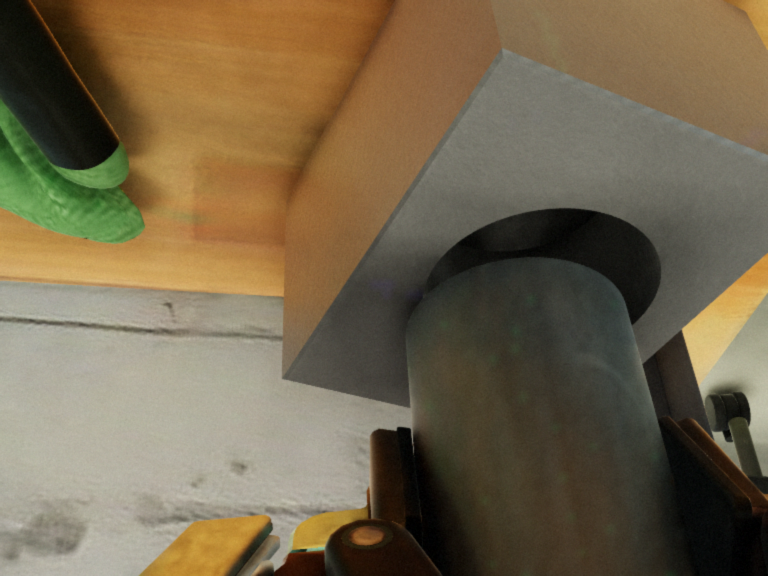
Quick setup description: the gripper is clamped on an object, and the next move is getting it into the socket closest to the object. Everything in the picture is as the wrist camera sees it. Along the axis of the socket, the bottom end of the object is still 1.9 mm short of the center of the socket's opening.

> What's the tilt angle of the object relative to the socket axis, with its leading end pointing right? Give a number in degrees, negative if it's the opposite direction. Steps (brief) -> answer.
Leading end at (515, 329)
30 mm back along its center line: (538, 466)
If it were straight, that would be at (540, 465)
The difference has a component of 2.2 px left
At about 5.81 px/mm, that's 2.2 / 5.81 = 0.4 mm
Its rear end leans asin(0.4 / 30) = 1° that way, so its leading end points right
Final answer: +1
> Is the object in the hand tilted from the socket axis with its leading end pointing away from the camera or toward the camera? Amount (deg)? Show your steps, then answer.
If it were straight, the object would be seen about 53° from end-on
It's seen about 54° from end-on
Its rear end leans 54 - 53 = 1° away from the camera, so its leading end points toward the camera
Final answer: toward, 1°
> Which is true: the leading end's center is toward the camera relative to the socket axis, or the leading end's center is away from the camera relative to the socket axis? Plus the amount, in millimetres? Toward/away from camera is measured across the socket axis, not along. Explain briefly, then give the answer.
Leading end at (515, 329), socket at (541, 293)
Gap along the axis ≈ 1.9 mm
Pushed straight in, it lands at (513, 322)
Its miss has a component of 22.4 px away from the camera
Scale that way ≈ 3.23 px/mm
Offset = 22.4 / 3.23 = 6.9 mm
Final answer: away, 6.9 mm
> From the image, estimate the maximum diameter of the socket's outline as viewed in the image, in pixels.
241 px
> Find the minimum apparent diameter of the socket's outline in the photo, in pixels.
150 px
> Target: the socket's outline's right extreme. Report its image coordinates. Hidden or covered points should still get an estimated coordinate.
(661, 270)
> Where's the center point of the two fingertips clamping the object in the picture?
(529, 464)
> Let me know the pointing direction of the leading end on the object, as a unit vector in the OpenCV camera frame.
[-0.04, -0.77, 0.64]
